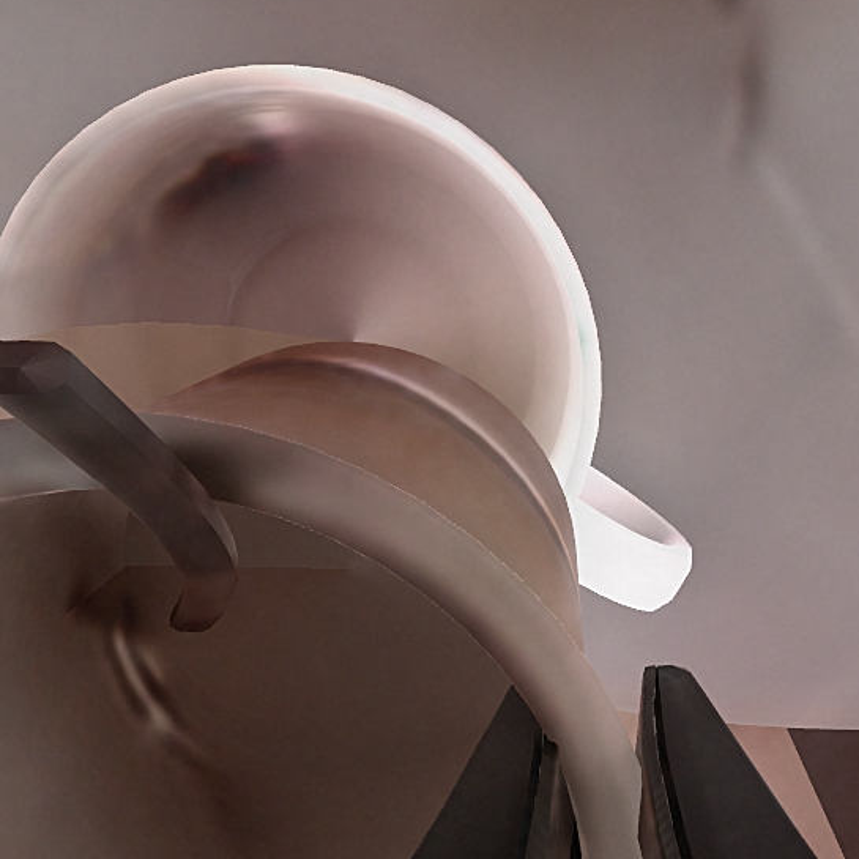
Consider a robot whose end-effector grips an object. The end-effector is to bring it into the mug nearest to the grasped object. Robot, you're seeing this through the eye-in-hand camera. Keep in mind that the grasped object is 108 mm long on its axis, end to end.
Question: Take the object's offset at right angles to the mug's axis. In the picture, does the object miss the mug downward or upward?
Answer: It misses downward in the picture.
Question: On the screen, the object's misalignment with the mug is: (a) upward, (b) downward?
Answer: (b) downward
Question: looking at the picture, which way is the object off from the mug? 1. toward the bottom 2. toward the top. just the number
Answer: 1
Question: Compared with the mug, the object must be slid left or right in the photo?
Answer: Left
